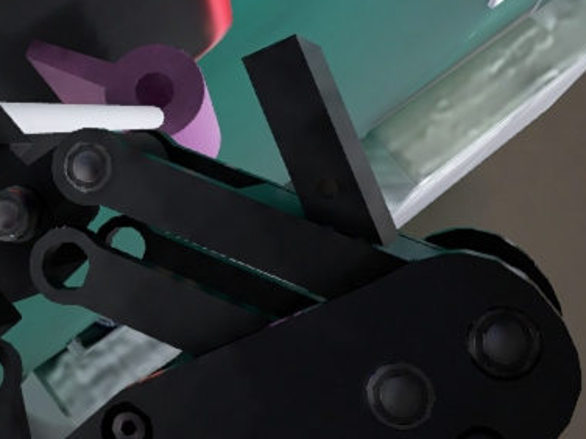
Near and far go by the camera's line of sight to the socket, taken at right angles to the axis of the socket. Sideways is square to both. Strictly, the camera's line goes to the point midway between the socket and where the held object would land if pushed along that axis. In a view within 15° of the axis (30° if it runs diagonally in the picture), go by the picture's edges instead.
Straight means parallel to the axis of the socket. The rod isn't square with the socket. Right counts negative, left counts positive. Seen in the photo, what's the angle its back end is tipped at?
16°
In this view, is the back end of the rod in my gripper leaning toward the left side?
Yes
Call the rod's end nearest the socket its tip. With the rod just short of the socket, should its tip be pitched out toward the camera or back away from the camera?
Out toward the camera
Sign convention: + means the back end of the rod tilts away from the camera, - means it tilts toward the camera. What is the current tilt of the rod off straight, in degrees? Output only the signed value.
-10
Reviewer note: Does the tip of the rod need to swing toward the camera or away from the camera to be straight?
The tip needs to swing 10° toward the camera.
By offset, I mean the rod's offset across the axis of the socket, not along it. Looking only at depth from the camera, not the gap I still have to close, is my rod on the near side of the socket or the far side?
It's on the near side.
